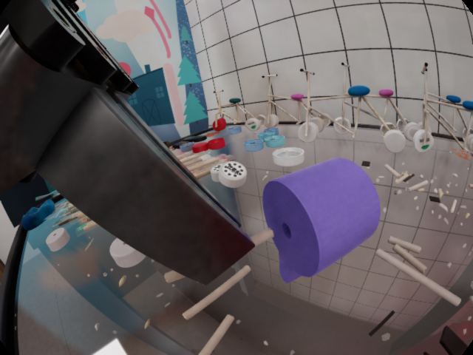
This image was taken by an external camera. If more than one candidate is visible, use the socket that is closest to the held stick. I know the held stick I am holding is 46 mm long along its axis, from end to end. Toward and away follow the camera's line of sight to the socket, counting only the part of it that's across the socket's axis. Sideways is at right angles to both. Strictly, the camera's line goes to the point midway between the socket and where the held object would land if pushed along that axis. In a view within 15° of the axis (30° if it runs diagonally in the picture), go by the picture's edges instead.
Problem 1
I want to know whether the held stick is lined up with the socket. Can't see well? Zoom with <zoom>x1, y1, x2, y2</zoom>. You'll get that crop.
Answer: <zoom>240, 190, 340, 290</zoom>
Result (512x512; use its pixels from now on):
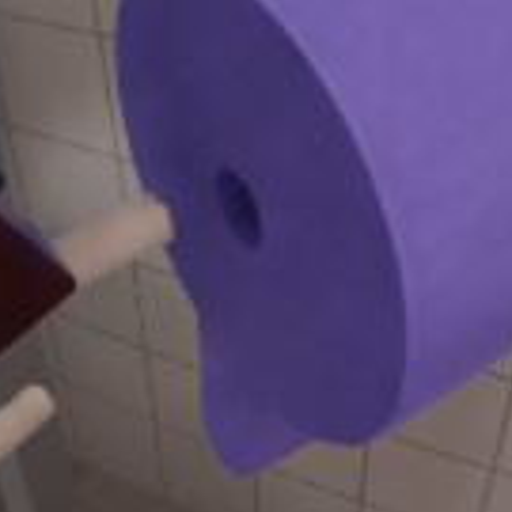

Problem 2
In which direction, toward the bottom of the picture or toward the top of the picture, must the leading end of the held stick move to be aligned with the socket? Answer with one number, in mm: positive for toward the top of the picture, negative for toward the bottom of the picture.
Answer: -2

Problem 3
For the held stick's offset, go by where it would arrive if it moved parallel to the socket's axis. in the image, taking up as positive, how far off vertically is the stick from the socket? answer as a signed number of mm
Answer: +2 mm

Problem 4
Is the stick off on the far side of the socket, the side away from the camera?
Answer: Yes

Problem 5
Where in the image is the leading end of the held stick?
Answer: (164, 215)

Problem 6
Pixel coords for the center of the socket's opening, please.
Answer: (237, 208)

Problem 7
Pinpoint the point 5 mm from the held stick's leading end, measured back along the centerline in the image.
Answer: (108, 243)

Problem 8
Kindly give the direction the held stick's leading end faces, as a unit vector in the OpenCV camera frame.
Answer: [0.90, -0.38, 0.21]

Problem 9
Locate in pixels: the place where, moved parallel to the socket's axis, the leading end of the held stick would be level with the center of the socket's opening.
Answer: (220, 190)
